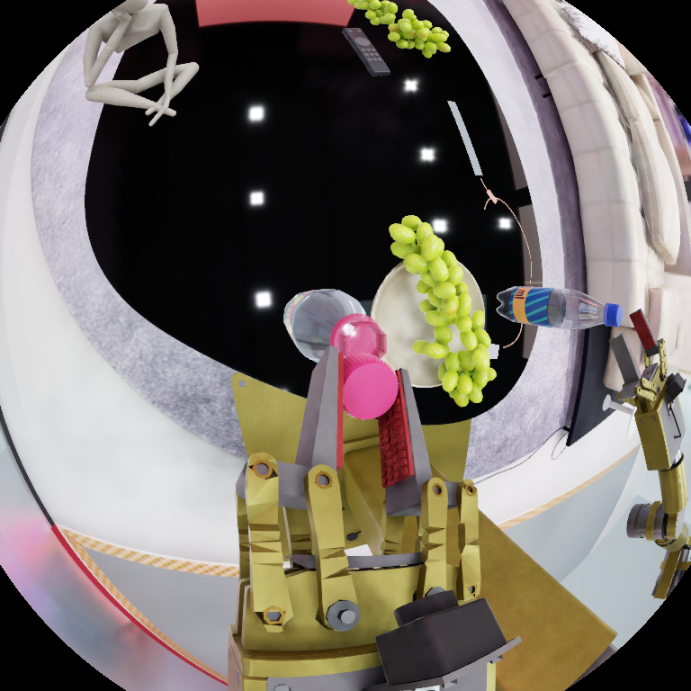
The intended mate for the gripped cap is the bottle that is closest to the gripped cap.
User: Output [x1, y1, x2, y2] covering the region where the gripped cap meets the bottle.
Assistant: [240, 280, 420, 460]
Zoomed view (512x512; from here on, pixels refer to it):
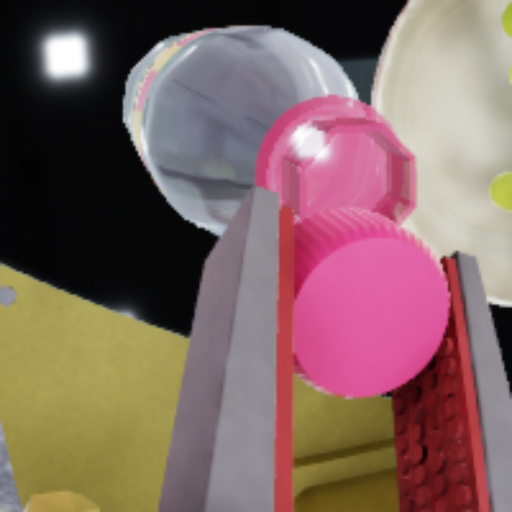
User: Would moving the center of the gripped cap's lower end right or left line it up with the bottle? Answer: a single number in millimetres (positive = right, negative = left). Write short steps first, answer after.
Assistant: Leading end at [340, 290], bottle at [359, 187]
Gap along the axis ≈ 9.0 mm
Pushed straight on, it lands at [325, 276]
Its miss has a component of 33.3 px left
Scale that way ≈ 5.08 px/mm
Offset = 33.3 / 5.08 = 6.6 mm
Answer: 6.6
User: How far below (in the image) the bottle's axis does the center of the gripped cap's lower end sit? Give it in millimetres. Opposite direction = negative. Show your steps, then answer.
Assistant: Leading end at [340, 290], bottle at [359, 187]
Gap along the axis ≈ 9.0 mm
Pushed straight on, it lands at [325, 276]
Its miss has a component of 86.7 px down in the image
Scale that way ≈ 5.2 px/mm
Offset = 86.7 / 5.2 = 16.7 mm
Answer: 16.7
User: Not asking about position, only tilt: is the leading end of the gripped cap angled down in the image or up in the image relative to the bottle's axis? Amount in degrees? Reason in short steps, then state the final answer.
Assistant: Leading end at [340, 290]
10 mm back along its center line: [359, 308]
If it were straight, that would be at [359, 307]
The difference has a component of 0.4 px down in the image
At about 5.67 px/mm, that's 0.4 / 5.67 = 0.1 mm
Its back end leans asin(0.1 / 10) = 1° that way, so its leading end points up in the image
Answer: Up, 1°
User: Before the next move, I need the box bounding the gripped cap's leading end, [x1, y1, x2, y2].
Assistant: [257, 206, 418, 369]
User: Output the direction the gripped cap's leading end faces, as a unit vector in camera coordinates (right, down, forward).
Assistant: [-0.27, -0.18, 0.95]
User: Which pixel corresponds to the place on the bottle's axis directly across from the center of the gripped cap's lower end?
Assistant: [377, 196]
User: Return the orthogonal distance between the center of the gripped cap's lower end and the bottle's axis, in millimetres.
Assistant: 17.9 mm
